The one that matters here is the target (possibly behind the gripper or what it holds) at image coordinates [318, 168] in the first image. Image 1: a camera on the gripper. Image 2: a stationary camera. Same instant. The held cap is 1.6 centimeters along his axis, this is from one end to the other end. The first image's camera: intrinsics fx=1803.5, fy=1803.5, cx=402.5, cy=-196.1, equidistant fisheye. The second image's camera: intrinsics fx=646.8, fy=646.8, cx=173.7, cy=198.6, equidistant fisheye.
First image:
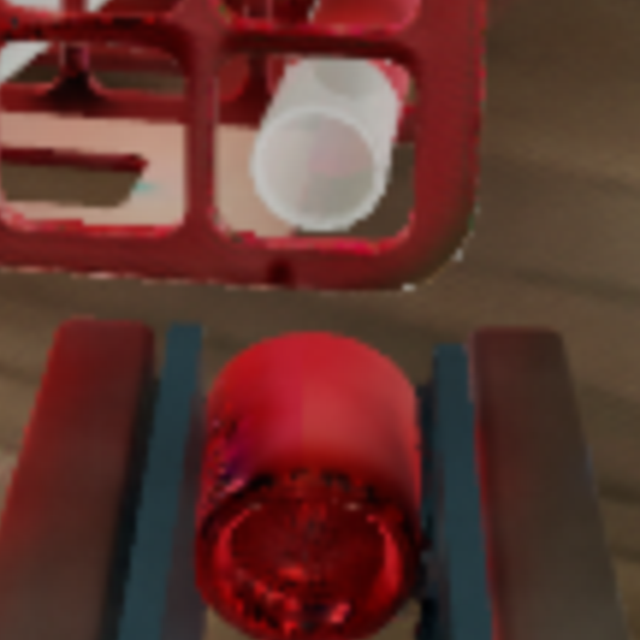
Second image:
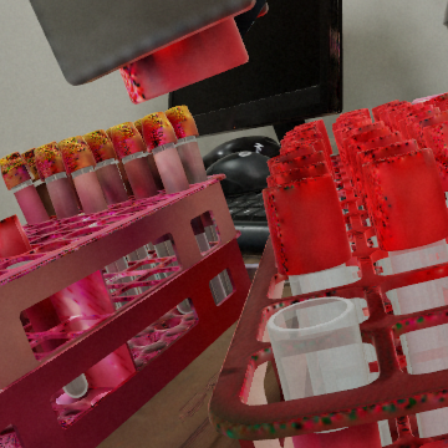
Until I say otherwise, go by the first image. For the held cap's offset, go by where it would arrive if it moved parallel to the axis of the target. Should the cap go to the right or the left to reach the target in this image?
The left
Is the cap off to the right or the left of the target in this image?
The right
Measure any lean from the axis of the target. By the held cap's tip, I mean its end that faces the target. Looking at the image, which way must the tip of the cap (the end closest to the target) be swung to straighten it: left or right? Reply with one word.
right
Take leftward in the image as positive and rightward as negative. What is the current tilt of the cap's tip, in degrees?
6°
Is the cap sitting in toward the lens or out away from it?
out
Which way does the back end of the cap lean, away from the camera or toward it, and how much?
Away from the camera, 4 degrees.
